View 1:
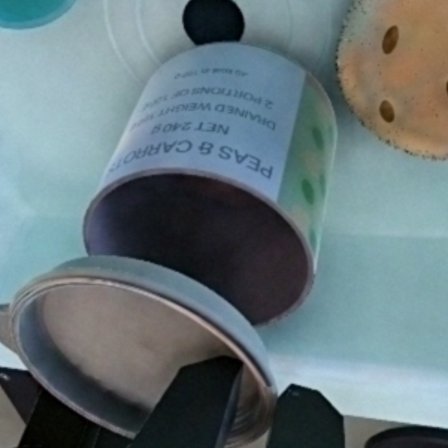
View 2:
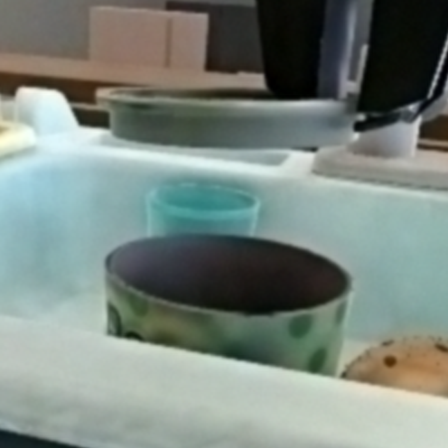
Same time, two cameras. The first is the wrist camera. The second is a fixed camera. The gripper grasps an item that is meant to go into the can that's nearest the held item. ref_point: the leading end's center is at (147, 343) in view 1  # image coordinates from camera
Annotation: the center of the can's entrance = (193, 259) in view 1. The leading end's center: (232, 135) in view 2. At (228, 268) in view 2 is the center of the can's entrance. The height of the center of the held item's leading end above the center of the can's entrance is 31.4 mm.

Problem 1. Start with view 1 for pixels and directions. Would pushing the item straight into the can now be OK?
Not yet. Swing the item's rear end 4 deg right, pivoting on its leading end. Shift the item 4.5 mm right and 3.0 mm away from the camera. Then push it straight in.
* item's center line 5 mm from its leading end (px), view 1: (140, 360)
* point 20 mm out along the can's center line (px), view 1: (175, 318)
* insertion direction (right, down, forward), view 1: [0.29, -0.75, 0.59]
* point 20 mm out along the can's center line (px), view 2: (236, 188)
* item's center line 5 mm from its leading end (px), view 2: (233, 112)
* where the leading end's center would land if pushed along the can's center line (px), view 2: (220, 261)
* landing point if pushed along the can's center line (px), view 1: (179, 247)
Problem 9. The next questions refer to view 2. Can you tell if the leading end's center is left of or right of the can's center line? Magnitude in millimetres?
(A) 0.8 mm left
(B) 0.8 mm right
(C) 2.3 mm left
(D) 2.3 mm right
C
